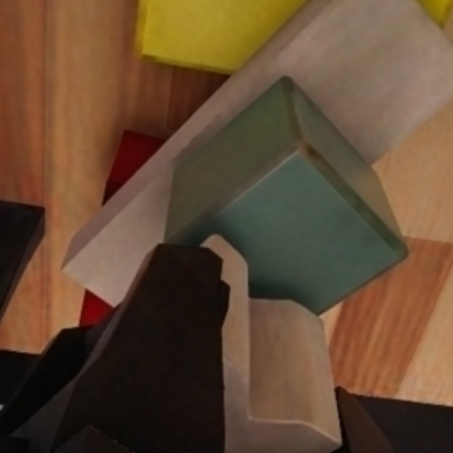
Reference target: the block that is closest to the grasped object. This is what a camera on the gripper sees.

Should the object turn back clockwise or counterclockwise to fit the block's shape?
clockwise
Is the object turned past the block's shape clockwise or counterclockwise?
counterclockwise
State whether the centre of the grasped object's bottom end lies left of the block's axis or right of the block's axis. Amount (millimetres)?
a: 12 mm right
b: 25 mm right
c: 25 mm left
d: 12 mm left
d
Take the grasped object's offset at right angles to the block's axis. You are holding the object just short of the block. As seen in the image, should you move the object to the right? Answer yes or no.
Yes
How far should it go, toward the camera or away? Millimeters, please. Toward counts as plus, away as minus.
+7 mm
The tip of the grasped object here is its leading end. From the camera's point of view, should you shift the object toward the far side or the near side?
The near side
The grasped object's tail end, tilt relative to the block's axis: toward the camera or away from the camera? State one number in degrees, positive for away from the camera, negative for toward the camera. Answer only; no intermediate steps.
+1
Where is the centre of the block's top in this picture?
[285, 255]
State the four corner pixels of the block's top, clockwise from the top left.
[157, 252], [301, 137], [414, 258], [273, 350]
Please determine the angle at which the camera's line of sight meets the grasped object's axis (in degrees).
41°
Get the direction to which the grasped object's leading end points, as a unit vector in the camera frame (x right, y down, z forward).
[0.05, -0.56, 0.83]
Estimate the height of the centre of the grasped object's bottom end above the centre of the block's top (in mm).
7 mm
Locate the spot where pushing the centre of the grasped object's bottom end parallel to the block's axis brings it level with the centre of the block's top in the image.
[217, 294]
